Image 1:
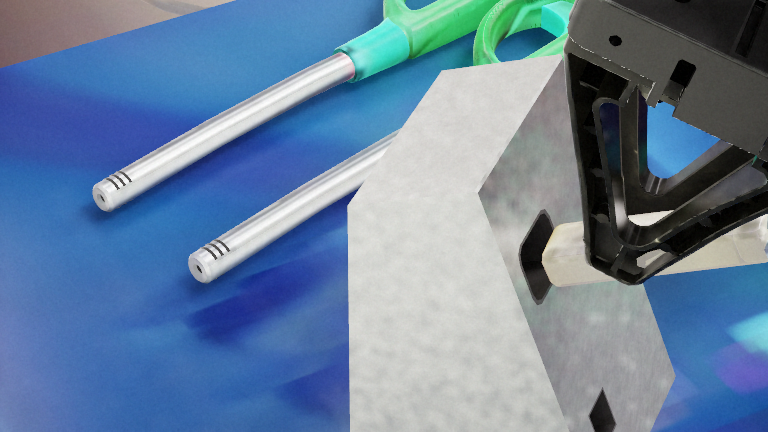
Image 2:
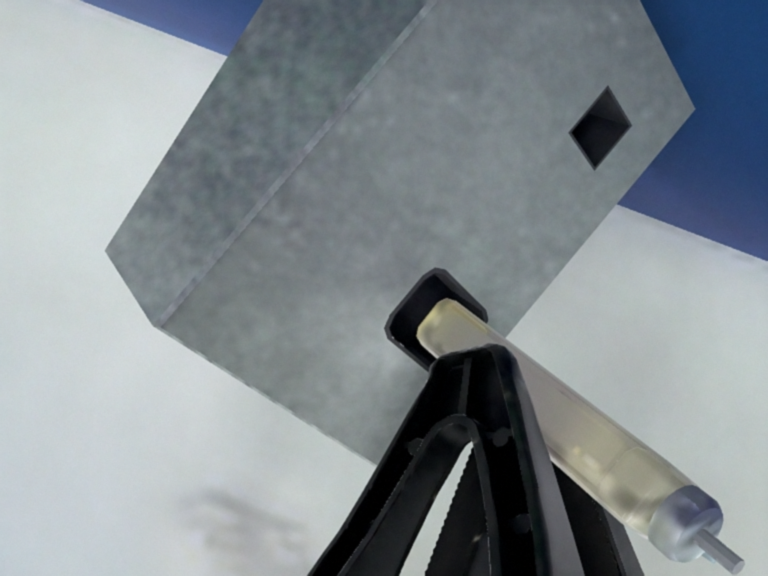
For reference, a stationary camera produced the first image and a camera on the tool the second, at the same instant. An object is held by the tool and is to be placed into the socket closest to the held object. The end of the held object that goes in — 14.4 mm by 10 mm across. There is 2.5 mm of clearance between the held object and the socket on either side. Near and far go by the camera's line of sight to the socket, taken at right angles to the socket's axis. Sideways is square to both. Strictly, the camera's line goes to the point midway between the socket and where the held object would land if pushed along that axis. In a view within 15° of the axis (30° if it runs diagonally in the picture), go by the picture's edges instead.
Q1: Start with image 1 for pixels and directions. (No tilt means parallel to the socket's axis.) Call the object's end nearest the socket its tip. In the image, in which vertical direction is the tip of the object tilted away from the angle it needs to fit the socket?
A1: Down

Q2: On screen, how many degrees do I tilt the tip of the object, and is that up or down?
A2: 2°, up

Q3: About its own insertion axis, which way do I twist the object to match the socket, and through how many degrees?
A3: Clockwise, through 4 degrees.

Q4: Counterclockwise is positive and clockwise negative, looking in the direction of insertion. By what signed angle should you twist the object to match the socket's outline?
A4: -4°
